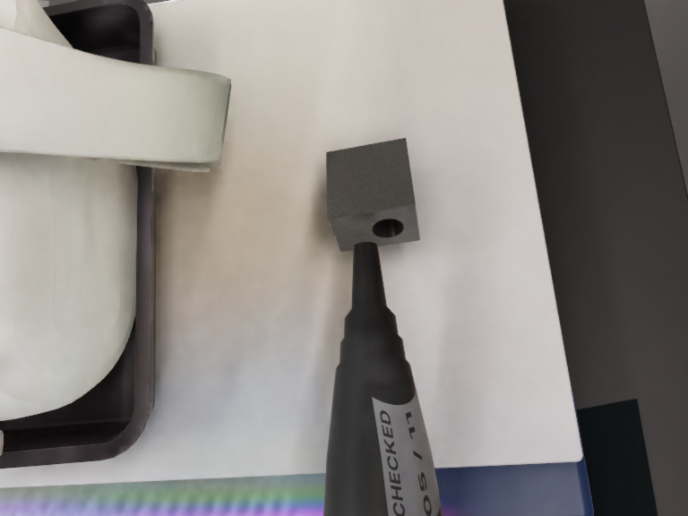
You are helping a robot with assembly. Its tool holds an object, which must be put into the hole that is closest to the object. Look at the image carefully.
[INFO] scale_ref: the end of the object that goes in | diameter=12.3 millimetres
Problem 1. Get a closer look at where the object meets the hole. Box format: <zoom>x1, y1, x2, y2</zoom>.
<zoom>300, 190, 480, 370</zoom>
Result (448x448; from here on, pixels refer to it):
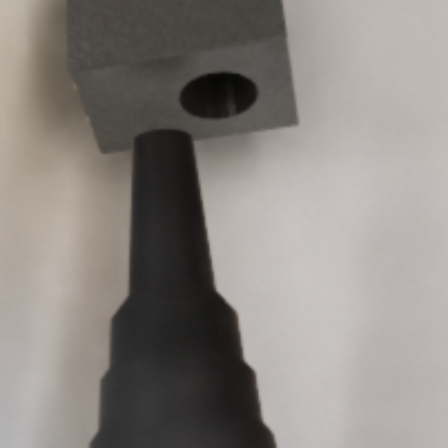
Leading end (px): [162, 139]
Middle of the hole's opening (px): [218, 96]
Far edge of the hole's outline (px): [219, 119]
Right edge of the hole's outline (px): [258, 92]
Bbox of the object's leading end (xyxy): [132, 128, 193, 150]
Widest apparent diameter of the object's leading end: 62 px
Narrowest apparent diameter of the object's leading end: 22 px
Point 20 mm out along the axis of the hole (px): [228, 195]
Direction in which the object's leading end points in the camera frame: [-0.04, -0.94, 0.33]
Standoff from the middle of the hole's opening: 10.4 mm
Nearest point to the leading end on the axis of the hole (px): [223, 146]
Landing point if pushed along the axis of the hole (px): [159, 89]
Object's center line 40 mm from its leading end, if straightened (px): [177, 365]
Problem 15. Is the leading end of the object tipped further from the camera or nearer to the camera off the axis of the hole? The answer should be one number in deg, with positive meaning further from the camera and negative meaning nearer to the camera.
-14
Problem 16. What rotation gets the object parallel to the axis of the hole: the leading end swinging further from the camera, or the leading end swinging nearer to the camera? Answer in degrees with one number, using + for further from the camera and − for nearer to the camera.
+14
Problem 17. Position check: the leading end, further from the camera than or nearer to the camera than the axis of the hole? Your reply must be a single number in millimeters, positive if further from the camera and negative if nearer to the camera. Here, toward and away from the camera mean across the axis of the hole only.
-3.4
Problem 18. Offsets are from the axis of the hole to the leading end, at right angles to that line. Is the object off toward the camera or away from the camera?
toward the camera
